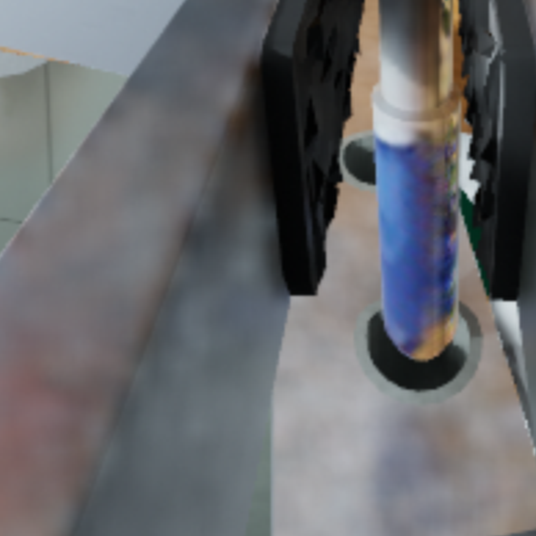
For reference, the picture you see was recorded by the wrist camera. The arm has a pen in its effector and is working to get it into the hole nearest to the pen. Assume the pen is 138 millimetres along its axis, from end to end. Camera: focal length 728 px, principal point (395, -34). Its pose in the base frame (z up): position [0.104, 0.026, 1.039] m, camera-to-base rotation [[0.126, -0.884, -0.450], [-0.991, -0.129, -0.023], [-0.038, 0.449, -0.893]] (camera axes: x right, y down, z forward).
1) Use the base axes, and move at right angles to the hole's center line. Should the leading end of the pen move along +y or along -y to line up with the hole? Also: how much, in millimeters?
1 mm +y

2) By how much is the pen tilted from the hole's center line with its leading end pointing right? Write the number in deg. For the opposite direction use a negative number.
0

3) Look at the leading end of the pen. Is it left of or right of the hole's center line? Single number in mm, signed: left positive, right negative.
0

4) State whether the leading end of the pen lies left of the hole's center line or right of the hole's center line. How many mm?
0 mm

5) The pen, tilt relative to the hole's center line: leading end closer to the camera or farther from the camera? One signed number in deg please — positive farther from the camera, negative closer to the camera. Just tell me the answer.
-4

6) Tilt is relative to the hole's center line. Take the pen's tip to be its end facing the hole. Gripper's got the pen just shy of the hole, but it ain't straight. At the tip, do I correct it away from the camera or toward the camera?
Away

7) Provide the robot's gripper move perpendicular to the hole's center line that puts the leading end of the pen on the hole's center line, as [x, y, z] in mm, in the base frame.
[-0.1, 0.5, -3.5]

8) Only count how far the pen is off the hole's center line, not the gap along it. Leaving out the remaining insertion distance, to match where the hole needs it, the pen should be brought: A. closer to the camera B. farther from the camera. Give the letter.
B

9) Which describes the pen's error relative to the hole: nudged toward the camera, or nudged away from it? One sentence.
It's nudged toward the camera.

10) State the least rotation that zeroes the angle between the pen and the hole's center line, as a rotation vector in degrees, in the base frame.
[1, -4, 0]

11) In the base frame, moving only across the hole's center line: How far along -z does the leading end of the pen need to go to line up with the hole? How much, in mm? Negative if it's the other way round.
3

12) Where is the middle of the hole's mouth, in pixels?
(417, 339)

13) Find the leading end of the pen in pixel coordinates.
(420, 339)

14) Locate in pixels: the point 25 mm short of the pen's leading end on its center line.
(419, 217)

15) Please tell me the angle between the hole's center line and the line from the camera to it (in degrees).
36

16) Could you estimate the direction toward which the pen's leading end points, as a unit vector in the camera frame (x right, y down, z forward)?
[0.02, 0.92, 0.38]

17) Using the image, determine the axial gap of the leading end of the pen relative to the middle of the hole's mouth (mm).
5

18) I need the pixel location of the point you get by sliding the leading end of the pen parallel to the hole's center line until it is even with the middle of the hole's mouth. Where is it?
(420, 358)
